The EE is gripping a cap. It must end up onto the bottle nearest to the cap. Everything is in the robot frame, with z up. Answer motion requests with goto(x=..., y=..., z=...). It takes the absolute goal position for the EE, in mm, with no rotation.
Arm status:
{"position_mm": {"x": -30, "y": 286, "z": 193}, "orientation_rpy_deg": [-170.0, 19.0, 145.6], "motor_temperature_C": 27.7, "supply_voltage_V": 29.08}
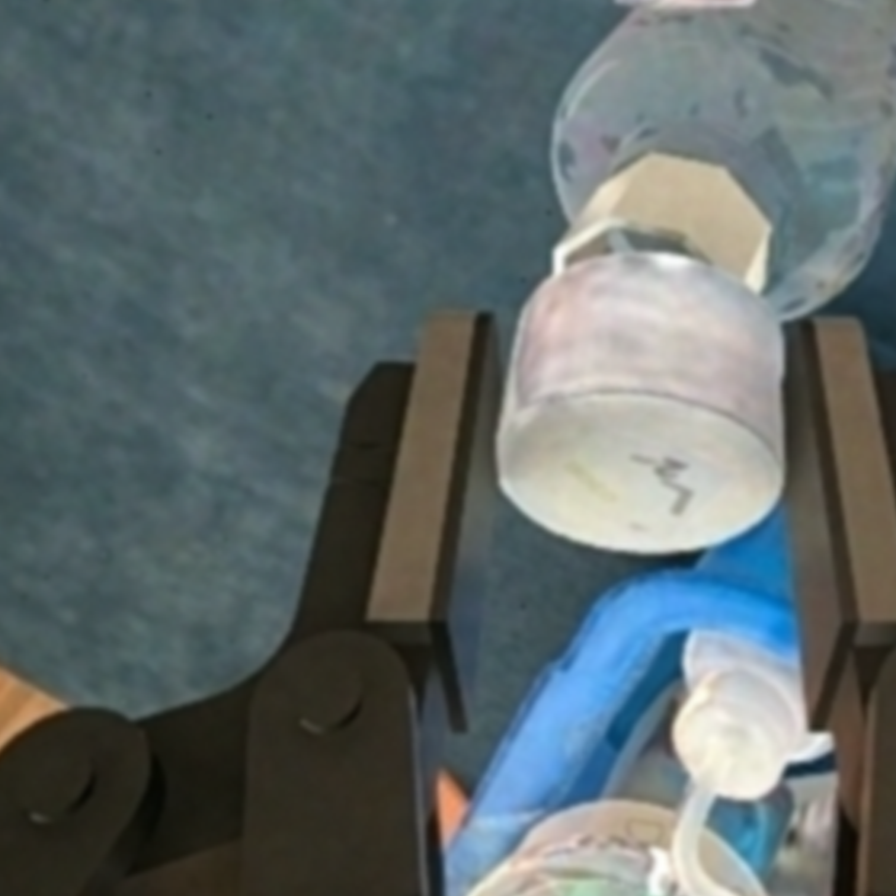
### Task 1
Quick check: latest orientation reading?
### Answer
[-170.0, 19.0, 145.6]

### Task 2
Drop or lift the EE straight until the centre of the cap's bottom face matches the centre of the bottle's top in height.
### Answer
goto(x=-30, y=286, z=183)
